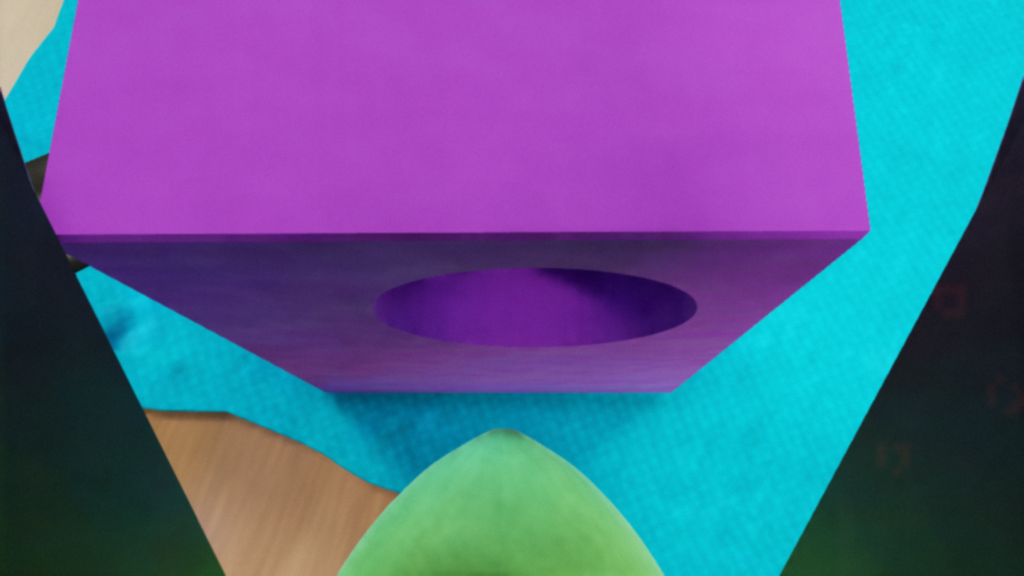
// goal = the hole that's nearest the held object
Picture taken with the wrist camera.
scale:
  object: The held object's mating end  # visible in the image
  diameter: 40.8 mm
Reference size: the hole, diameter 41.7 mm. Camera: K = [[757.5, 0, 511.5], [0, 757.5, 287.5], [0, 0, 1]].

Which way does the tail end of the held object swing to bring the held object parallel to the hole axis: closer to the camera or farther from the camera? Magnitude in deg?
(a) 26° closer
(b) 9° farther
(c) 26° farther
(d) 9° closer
b
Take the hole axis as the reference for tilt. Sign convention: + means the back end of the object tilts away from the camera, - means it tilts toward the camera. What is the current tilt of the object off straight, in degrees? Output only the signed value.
-9
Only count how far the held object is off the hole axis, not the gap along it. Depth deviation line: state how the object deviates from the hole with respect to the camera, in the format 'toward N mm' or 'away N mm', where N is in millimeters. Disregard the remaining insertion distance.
toward 4 mm
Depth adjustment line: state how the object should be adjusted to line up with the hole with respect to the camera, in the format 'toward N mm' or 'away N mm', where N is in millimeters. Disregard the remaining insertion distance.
away 4 mm
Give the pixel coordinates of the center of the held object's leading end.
[503, 428]
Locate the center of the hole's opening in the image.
[533, 315]
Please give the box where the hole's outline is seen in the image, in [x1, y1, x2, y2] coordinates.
[372, 267, 697, 347]
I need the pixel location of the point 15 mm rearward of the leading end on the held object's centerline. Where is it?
[502, 560]
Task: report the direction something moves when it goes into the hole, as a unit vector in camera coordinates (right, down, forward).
[0.00, -0.96, 0.27]
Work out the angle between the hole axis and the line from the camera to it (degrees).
76°
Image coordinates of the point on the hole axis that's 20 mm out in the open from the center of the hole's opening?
[534, 472]
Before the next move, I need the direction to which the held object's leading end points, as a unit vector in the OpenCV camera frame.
[0.00, -0.91, 0.42]
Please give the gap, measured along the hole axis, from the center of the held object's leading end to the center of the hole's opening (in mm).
15 mm
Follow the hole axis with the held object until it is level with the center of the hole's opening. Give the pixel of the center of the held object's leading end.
[504, 307]
